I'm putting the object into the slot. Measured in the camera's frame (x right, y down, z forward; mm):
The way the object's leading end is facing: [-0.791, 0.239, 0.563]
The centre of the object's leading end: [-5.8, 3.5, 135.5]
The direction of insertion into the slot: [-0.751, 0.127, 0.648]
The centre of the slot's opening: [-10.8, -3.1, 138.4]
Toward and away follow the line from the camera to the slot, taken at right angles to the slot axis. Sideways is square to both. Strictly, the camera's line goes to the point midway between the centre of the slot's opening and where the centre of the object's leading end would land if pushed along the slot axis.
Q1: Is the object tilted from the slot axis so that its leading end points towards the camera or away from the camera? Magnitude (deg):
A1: Towards, 6 deg
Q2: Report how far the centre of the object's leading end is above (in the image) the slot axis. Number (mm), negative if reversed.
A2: -7
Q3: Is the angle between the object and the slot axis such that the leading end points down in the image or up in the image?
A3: Down
